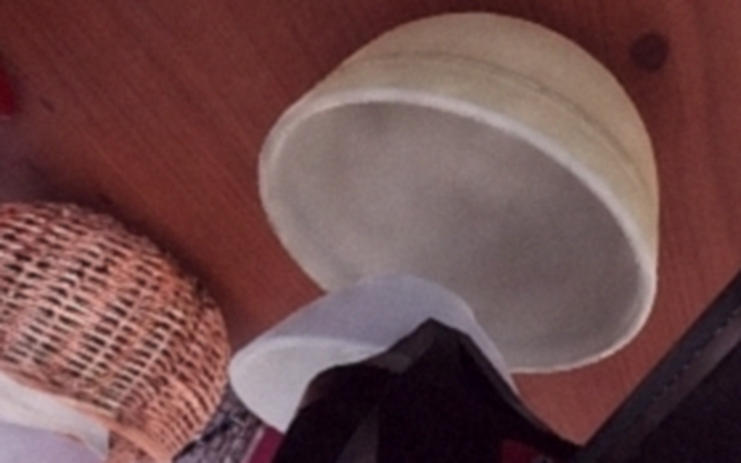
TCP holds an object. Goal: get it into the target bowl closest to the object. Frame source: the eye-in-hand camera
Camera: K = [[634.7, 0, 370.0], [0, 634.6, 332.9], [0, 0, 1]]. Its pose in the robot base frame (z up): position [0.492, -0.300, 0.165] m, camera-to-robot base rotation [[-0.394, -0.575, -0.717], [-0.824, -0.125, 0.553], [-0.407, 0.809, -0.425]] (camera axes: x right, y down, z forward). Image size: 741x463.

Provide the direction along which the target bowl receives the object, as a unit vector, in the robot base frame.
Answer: [0.00, 0.00, -1.00]
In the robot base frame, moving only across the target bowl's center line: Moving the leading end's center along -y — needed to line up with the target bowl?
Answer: Yes
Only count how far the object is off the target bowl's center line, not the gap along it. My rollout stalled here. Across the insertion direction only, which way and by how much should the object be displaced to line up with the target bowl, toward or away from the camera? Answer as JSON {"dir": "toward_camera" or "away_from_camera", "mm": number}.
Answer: {"dir": "toward_camera", "mm": 18.1}
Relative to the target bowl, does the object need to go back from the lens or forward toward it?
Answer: Forward toward the lens, 18.1 mm.
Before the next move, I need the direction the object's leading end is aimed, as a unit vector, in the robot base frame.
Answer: [0.03, 0.14, -0.99]
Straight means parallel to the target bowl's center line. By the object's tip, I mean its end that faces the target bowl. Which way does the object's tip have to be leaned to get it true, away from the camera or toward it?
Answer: Toward
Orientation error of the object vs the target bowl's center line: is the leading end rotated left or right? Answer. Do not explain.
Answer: Left
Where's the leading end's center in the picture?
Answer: (411, 313)
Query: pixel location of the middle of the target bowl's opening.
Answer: (437, 261)
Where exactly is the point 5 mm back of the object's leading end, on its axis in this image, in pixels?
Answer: (407, 326)
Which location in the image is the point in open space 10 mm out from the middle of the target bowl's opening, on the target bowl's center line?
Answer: (424, 288)
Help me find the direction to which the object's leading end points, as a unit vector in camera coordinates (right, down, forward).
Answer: [0.28, -0.84, 0.47]
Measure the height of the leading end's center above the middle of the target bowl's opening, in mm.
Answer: 9.1
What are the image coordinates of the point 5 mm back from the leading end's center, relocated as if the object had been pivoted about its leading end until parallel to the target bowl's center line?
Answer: (405, 326)
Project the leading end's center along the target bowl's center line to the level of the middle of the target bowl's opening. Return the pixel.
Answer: (422, 290)
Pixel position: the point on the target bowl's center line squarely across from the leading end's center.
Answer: (425, 286)
